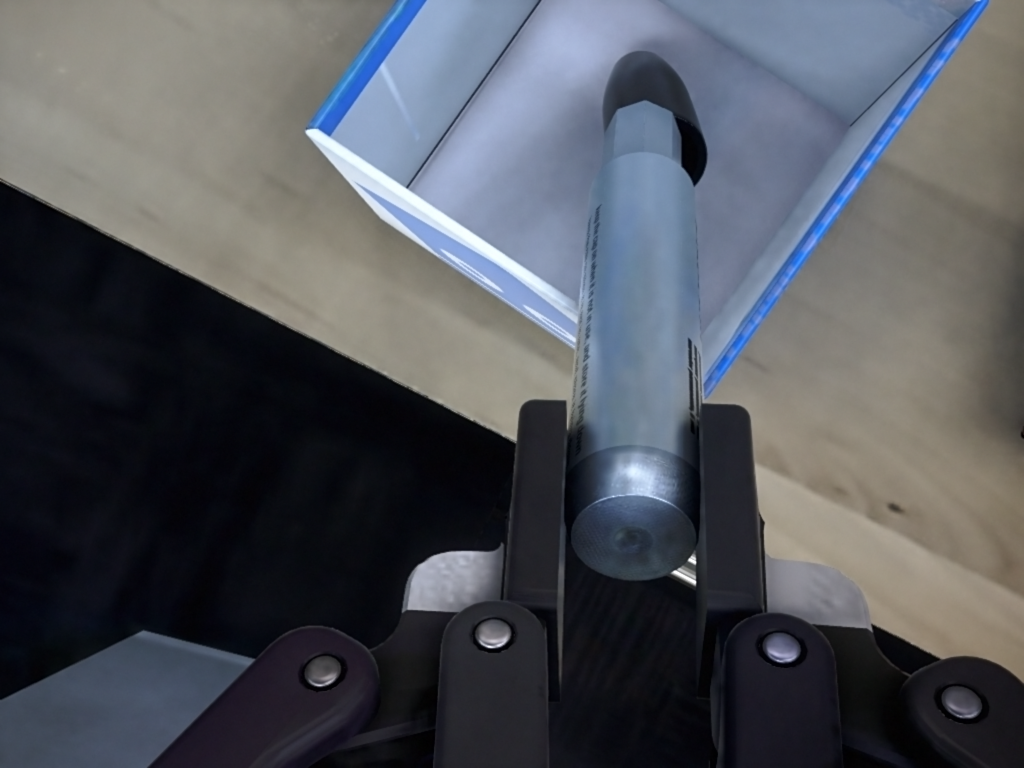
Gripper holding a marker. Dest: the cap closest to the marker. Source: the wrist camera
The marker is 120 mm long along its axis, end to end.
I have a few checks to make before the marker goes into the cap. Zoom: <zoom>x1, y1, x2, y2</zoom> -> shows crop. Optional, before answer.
<zoom>500, 10, 770, 280</zoom>
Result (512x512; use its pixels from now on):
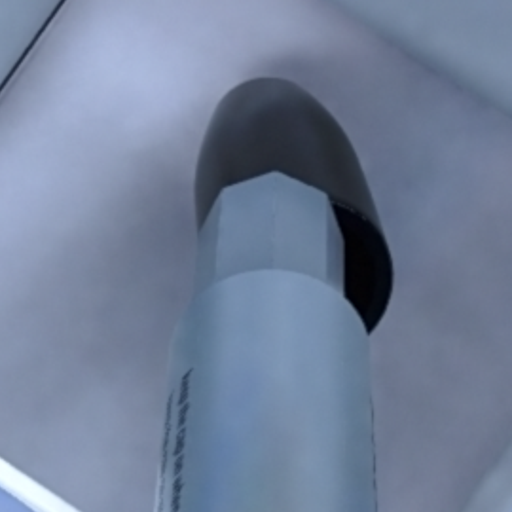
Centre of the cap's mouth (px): [299, 285]
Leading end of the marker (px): [270, 237]
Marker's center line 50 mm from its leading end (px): [262, 483]
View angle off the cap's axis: 26°
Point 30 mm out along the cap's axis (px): [325, 408]
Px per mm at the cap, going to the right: 8.6
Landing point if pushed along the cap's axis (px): [267, 223]
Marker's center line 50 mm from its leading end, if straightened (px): [314, 455]

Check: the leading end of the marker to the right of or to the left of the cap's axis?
Left

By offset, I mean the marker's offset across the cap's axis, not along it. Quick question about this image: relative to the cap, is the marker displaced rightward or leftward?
It's displaced leftward.

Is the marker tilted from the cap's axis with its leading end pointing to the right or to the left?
Right

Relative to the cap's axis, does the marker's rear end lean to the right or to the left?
Left

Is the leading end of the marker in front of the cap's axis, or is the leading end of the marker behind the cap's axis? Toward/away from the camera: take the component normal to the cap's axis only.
In front

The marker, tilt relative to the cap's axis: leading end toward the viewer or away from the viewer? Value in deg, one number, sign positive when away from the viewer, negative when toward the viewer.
-2

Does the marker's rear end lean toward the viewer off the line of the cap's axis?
No
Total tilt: 7°
